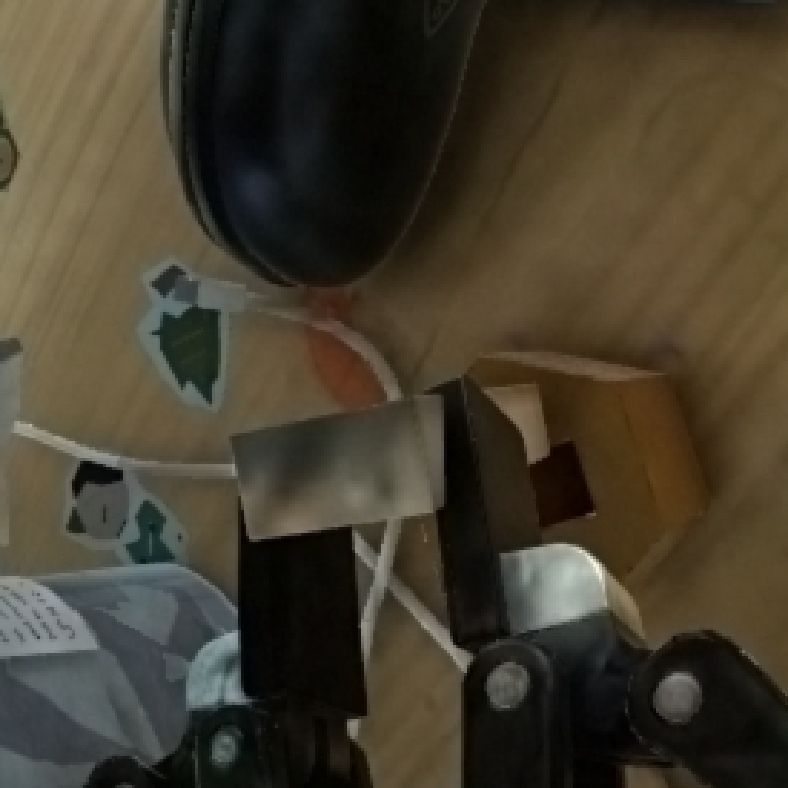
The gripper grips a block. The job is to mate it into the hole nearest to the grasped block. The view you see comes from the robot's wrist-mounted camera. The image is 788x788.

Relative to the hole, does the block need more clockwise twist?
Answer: No.
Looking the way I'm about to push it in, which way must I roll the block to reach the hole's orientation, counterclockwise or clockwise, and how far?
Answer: Counterclockwise, 8°.
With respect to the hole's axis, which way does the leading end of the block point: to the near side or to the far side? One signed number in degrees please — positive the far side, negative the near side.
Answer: 14
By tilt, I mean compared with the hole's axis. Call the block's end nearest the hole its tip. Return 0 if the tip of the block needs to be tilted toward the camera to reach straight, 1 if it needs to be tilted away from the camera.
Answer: 0
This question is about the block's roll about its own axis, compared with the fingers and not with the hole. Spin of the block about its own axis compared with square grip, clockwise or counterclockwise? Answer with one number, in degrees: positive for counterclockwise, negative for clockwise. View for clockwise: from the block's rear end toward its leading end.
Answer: -8
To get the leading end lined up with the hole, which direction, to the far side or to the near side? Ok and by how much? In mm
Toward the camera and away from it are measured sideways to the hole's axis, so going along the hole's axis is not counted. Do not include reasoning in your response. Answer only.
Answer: 2.4 mm to the near side
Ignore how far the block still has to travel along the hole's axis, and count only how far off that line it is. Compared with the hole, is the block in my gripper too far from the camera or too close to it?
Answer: It's too far from the camera.
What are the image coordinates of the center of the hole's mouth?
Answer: (524, 495)
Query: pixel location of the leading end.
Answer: (481, 431)
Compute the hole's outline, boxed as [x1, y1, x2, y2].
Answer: [456, 436, 597, 550]
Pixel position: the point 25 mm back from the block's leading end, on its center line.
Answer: (444, 441)
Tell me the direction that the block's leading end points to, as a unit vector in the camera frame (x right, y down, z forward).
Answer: [0.35, 0.04, 0.94]
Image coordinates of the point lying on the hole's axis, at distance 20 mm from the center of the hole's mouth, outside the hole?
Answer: (476, 511)
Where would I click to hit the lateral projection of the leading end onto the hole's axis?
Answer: (509, 500)
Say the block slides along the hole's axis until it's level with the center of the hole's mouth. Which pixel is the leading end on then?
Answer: (496, 428)
